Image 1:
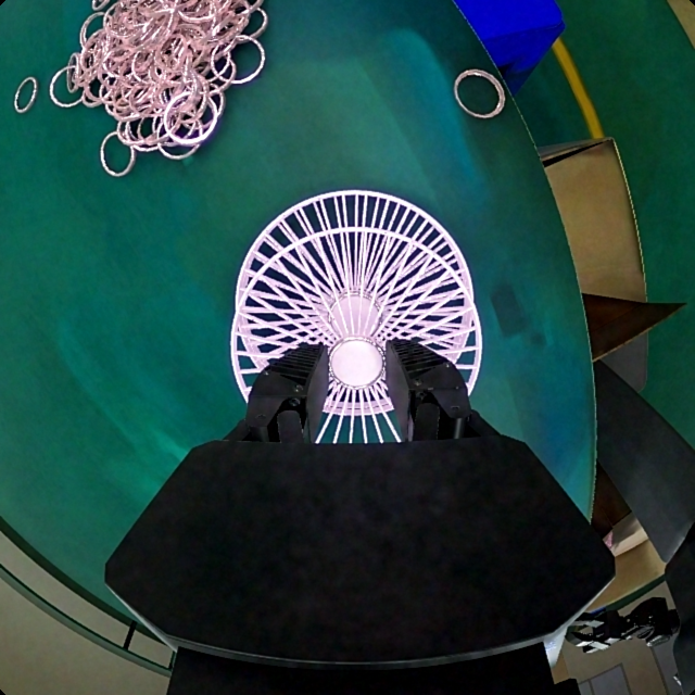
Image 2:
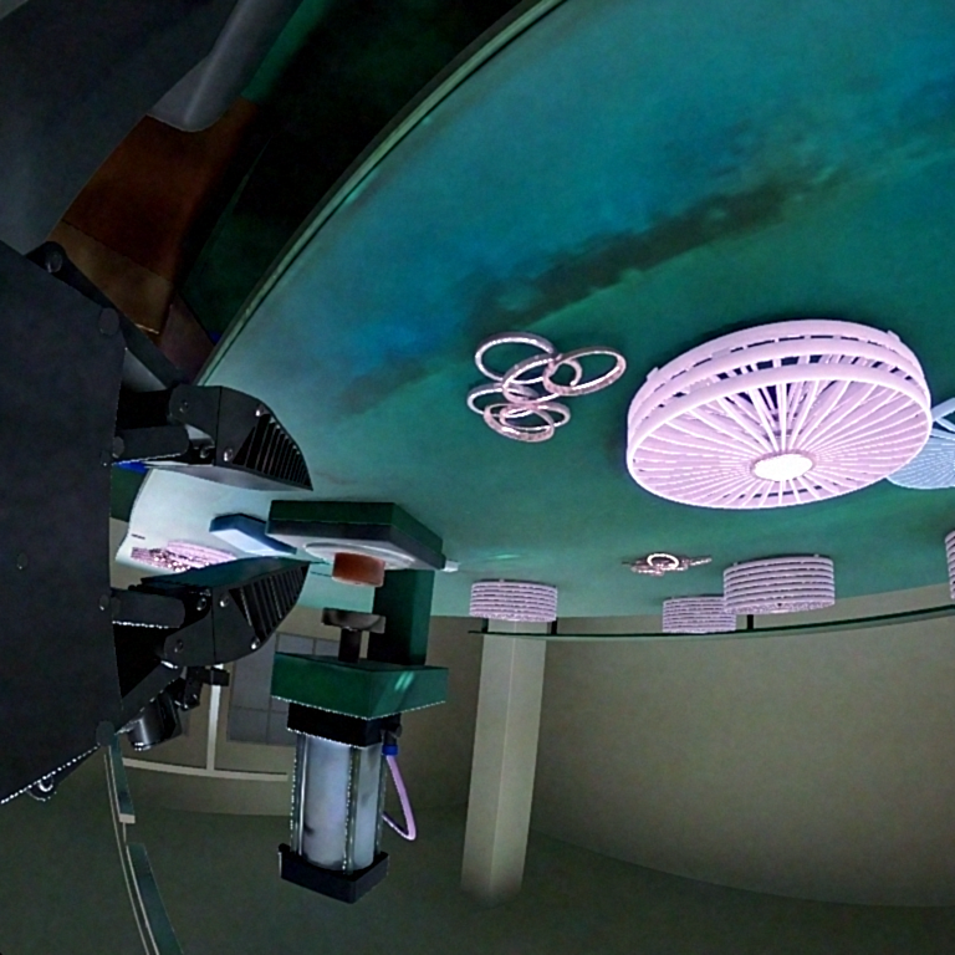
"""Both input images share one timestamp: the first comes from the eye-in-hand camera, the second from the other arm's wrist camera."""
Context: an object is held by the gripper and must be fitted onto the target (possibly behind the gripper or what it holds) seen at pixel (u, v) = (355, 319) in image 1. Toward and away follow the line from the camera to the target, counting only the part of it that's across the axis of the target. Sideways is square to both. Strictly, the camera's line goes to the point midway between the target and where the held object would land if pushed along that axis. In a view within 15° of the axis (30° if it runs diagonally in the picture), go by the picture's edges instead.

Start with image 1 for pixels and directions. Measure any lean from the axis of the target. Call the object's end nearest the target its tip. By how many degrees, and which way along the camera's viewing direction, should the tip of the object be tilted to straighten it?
5° toward the camera
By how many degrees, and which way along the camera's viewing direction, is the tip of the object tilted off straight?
5° away from the camera
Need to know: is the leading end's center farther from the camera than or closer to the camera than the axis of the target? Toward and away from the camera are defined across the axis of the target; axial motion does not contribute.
farther
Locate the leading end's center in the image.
(356, 355)
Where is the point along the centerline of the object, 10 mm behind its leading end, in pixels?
(356, 362)
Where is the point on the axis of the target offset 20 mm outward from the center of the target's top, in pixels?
(355, 333)
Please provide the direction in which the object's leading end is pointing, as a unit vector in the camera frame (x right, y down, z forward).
[0.02, -0.35, 0.94]
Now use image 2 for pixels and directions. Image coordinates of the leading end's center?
(205, 564)
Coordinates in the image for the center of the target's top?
(200, 559)
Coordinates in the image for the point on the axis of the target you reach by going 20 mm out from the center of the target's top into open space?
(198, 569)
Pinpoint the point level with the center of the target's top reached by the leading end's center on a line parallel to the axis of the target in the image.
(205, 560)
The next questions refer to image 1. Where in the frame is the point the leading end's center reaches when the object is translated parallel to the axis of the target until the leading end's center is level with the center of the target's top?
(356, 349)
